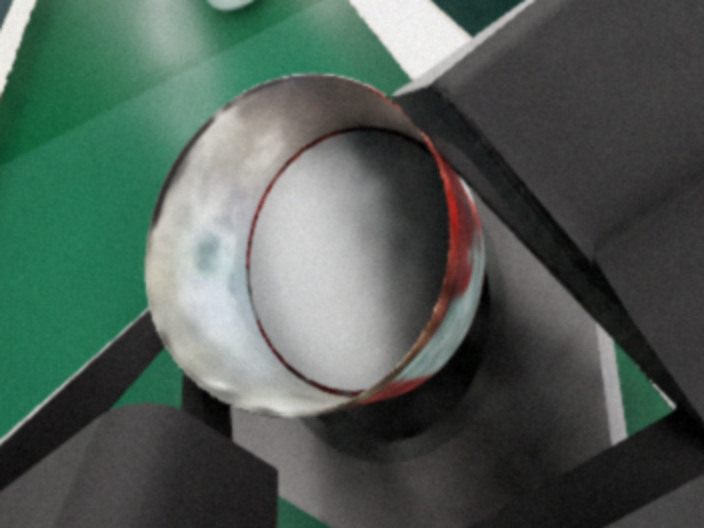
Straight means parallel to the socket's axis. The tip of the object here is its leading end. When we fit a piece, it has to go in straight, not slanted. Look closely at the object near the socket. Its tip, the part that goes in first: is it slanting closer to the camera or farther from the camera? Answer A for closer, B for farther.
B
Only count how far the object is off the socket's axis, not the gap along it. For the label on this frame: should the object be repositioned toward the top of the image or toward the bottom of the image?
Bottom
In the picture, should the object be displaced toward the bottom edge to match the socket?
Yes
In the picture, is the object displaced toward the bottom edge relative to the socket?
No
